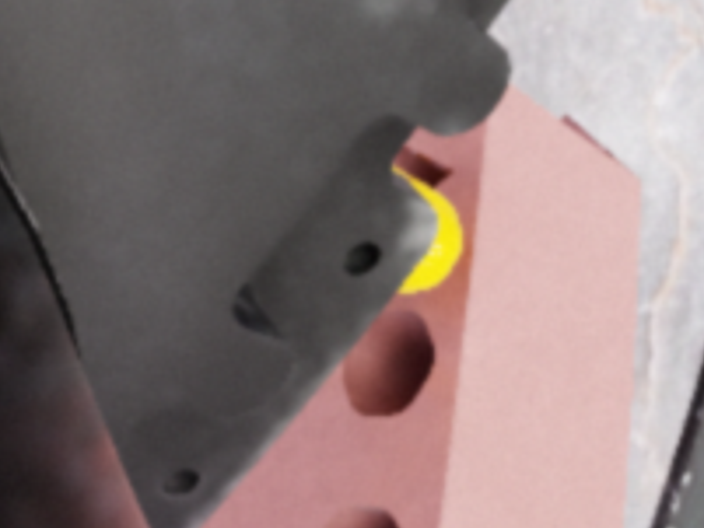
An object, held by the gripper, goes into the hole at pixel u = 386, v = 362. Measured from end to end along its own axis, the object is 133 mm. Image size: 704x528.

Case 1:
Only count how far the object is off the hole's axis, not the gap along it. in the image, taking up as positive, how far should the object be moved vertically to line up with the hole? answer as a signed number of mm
-18.5 mm

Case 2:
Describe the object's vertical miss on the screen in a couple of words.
Too far up

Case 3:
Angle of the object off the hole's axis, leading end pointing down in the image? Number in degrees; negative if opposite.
+2

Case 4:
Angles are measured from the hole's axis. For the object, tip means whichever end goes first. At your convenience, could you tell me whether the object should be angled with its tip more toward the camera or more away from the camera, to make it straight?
Away

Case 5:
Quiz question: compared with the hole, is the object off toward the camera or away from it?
Toward it

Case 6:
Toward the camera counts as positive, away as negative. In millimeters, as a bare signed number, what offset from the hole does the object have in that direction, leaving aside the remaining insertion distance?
2.3

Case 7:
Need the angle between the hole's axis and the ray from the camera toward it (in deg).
43 degrees

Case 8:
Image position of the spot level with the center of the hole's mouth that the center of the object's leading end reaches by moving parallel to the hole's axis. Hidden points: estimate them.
[449, 262]

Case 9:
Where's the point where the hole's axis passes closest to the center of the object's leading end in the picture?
[380, 360]
